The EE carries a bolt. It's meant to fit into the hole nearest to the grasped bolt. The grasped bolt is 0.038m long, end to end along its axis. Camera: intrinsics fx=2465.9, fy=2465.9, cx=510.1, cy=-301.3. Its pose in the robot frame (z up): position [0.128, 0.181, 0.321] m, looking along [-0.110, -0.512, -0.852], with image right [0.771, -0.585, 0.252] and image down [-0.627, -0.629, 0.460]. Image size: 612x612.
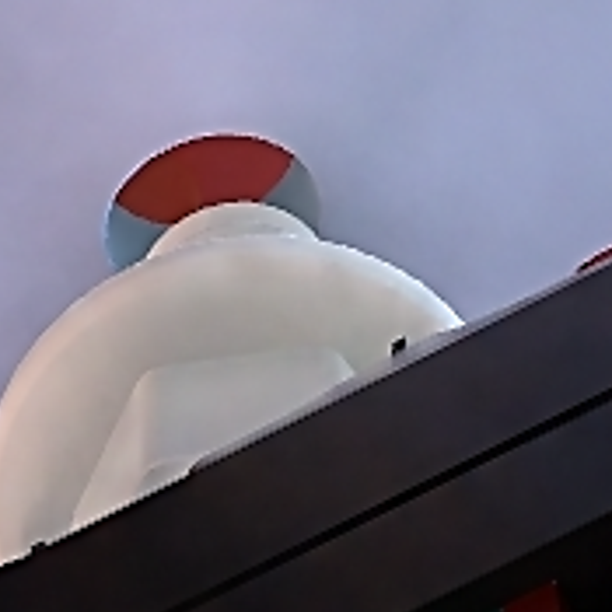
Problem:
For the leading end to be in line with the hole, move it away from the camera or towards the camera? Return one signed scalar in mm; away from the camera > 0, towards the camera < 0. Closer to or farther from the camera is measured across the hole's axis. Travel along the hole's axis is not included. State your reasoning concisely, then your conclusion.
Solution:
Leading end at (236, 275), hole at (214, 222)
Gap along the axis ≈ 2.0 mm
Pushed straight in, it lands at (232, 257)
Its miss has a component of 38.8 px away from the camera
Scale that way ≈ 10.6 px/mm
Offset = 38.8 / 10.6 = 3.7 mm
Answer: -3.7
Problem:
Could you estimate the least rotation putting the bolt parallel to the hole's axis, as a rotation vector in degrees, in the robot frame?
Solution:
[14, -4, 0]
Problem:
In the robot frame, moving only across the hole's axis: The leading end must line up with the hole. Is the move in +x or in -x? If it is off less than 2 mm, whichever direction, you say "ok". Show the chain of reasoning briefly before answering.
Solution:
Move right ≈ -0.7 mm, along [0.87, -0.50, 0.00]
Move away from the camera ≈ -3.7 mm, along [-0.50, -0.87, 0.00]
x: -0.7 × 0.87 + -3.7 × -0.5 = 1.2 mm
Answer: ok
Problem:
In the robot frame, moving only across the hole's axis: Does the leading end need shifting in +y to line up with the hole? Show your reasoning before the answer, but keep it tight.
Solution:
Move right ≈ -0.7 mm, along [0.87, -0.50, 0.00]
Move away from the camera ≈ -3.7 mm, along [-0.50, -0.87, 0.00]
y: -0.7 × -0.5 + -3.7 × -0.87 = 3.6 mm
Answer: yes
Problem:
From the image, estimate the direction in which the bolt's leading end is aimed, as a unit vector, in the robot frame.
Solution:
[-0.06, -0.24, -0.97]
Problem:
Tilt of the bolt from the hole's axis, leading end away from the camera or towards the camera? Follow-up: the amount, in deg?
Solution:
away, 14°
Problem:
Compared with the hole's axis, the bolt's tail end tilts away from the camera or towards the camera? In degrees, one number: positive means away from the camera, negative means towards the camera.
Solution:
-14
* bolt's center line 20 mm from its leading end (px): (250, 423)
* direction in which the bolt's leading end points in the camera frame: [-0.15, -0.25, 0.96]
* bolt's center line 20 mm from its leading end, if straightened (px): (284, 477)
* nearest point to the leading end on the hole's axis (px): (218, 240)
